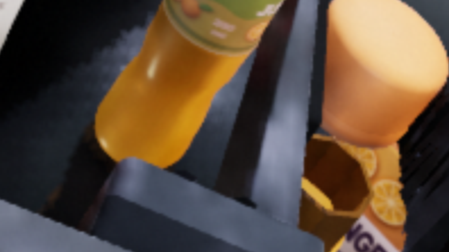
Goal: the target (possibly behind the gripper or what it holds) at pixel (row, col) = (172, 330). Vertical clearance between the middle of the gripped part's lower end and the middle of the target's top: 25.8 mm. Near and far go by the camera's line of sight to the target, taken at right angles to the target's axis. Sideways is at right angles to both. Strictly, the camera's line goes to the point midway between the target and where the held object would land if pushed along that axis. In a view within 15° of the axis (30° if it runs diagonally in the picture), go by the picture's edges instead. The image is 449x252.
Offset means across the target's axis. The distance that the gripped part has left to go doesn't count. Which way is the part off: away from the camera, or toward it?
toward
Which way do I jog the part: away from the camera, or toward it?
away
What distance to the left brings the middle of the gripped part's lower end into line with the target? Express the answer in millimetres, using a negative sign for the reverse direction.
-9
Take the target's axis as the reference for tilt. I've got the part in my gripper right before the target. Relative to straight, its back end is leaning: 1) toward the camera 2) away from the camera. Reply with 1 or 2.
1
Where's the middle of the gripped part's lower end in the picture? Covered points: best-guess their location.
[348, 91]
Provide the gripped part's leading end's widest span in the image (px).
138 px
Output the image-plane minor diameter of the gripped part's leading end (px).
84 px
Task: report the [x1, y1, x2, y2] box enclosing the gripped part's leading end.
[288, 39, 406, 148]
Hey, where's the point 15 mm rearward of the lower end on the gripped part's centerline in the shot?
[383, 47]
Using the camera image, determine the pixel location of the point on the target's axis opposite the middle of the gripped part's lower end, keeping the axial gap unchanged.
[387, 103]
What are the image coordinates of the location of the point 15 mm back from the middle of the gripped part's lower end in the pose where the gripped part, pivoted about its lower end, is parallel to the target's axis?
[384, 45]
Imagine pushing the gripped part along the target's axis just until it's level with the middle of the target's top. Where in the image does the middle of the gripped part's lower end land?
[293, 162]
